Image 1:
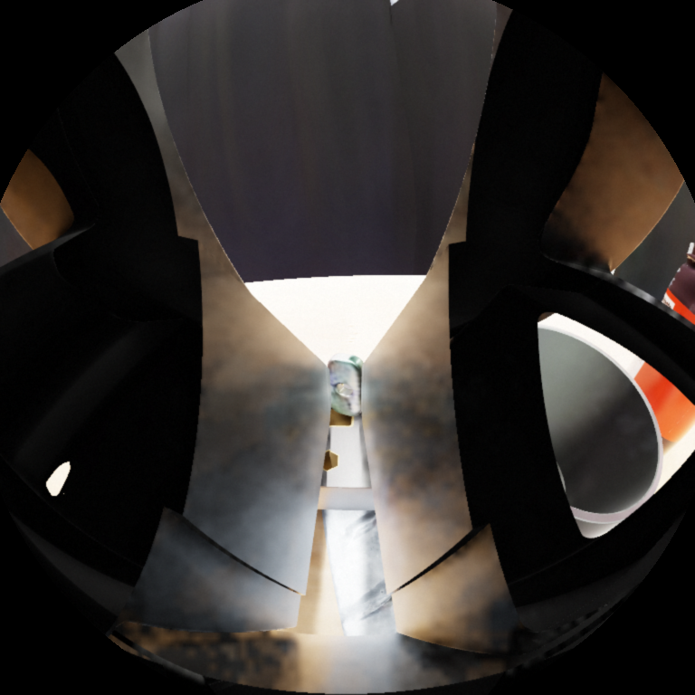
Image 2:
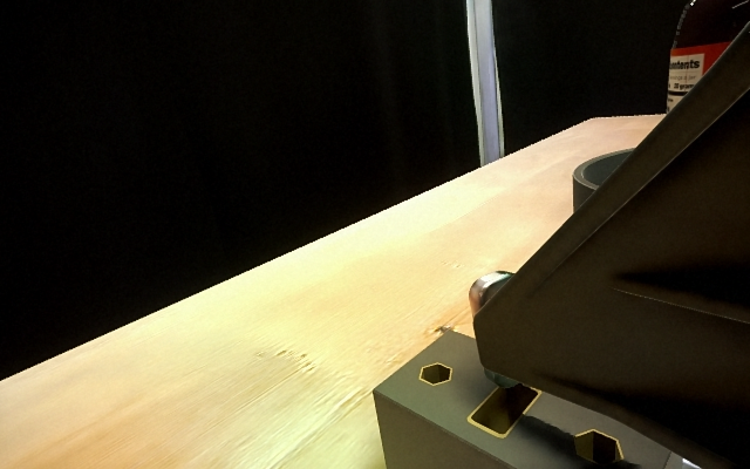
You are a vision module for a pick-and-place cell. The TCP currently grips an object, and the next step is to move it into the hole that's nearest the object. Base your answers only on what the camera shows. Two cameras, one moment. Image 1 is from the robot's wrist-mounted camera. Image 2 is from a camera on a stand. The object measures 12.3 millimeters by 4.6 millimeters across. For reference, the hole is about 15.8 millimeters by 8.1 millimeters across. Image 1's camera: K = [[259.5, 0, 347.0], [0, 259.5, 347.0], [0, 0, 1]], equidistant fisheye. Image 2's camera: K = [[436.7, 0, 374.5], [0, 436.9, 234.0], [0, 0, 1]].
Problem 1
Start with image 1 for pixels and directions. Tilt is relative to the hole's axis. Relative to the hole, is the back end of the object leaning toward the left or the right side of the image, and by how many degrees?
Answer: Toward the right side, 2 degrees

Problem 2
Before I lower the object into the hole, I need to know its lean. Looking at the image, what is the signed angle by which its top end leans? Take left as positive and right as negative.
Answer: -2°

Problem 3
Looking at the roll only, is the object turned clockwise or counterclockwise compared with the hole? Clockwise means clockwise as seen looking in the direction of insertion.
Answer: clockwise

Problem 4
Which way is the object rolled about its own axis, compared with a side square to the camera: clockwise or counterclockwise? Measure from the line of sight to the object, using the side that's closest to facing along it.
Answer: clockwise

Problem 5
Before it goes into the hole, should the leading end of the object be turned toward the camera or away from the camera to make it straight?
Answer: away
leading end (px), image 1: [347, 411]
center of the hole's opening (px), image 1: [331, 417]
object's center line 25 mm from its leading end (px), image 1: [345, 358]
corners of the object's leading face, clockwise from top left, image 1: [337, 404], [361, 410], [357, 418], [332, 412]
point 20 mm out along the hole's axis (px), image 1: [326, 382]
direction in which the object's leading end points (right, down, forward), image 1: [0.02, 0.86, 0.51]
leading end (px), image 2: [513, 379]
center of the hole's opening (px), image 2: [505, 405]
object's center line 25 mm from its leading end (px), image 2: [493, 278]
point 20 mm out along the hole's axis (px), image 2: [500, 325]
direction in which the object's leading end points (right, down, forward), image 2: [0.24, 0.95, 0.21]
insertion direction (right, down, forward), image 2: [0.15, 0.93, 0.32]
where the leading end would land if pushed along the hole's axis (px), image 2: [513, 387]
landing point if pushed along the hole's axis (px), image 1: [347, 414]

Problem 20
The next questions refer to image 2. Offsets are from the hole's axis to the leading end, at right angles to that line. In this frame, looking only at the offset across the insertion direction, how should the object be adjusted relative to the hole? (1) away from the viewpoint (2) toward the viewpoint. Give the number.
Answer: 2

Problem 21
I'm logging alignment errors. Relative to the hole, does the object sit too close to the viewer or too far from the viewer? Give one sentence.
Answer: It sits too far from the viewer.
